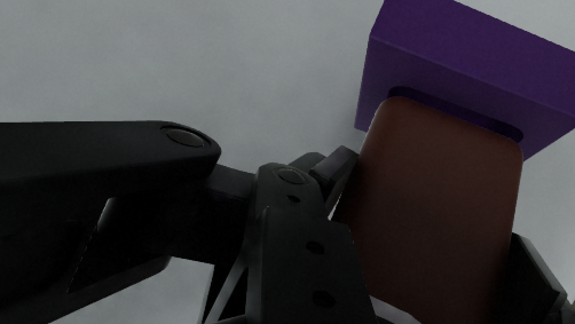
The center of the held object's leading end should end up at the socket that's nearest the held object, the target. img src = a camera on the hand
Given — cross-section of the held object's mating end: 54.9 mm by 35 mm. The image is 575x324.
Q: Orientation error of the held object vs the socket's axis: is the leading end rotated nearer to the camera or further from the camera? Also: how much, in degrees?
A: further, 2°
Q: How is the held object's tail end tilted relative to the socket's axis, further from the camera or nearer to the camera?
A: nearer
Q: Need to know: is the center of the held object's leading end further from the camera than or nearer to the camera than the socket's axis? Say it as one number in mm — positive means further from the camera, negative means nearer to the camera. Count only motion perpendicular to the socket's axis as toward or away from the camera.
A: -8.4
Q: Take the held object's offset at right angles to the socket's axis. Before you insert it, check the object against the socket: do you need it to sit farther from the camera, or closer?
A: Farther
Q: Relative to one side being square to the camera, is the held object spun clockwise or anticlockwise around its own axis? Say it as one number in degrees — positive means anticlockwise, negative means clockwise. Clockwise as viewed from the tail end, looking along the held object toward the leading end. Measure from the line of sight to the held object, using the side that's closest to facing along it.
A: -10
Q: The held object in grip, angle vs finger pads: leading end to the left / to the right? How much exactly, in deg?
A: left, 7°
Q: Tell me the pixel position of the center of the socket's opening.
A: [449, 126]
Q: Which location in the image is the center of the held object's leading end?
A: [448, 131]
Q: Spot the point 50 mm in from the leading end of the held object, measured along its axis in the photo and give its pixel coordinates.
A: [409, 263]
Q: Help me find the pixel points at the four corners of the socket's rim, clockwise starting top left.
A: [391, 80], [531, 132], [493, 161], [378, 121]
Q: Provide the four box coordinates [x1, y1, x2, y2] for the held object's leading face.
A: [383, 89, 521, 165]
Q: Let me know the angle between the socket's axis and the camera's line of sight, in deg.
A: 62°
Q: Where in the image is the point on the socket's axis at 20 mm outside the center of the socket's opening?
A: [437, 170]
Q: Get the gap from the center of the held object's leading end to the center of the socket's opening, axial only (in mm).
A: 6.6 mm
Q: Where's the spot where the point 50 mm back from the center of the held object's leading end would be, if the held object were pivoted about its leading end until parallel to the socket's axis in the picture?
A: [412, 265]
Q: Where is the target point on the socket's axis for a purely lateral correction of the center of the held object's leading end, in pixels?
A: [445, 140]
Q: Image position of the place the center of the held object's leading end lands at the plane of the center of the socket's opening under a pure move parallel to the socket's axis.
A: [452, 117]
